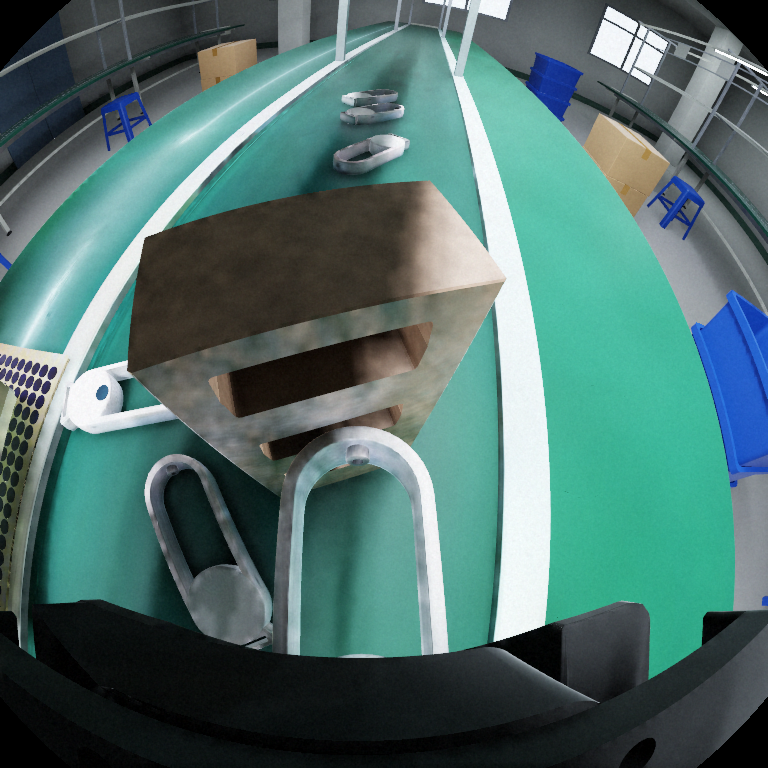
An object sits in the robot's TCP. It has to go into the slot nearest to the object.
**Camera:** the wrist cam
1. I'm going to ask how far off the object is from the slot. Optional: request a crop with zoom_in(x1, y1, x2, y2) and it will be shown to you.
zoom_in(140, 250, 590, 700)
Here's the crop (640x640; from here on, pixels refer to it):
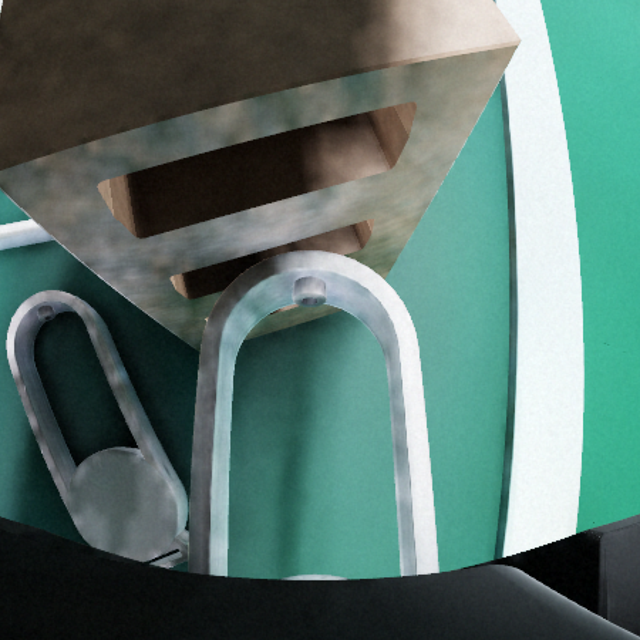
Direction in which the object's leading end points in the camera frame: [-0.04, -0.79, 0.62]
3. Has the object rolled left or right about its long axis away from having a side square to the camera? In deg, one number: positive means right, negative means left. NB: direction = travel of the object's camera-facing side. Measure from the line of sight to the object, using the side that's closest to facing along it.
-1
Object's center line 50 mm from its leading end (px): [310, 445]
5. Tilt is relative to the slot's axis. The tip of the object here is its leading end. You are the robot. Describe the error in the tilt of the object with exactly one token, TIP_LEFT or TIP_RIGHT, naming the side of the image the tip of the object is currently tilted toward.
TIP_RIGHT
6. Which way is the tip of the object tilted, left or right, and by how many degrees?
Right, 17 degrees
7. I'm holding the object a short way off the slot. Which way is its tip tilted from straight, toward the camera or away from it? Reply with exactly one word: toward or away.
away
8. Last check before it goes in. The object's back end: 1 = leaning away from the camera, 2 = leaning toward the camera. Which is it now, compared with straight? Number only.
2
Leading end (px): [309, 264]
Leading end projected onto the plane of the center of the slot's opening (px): [305, 252]
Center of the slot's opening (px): [275, 262]
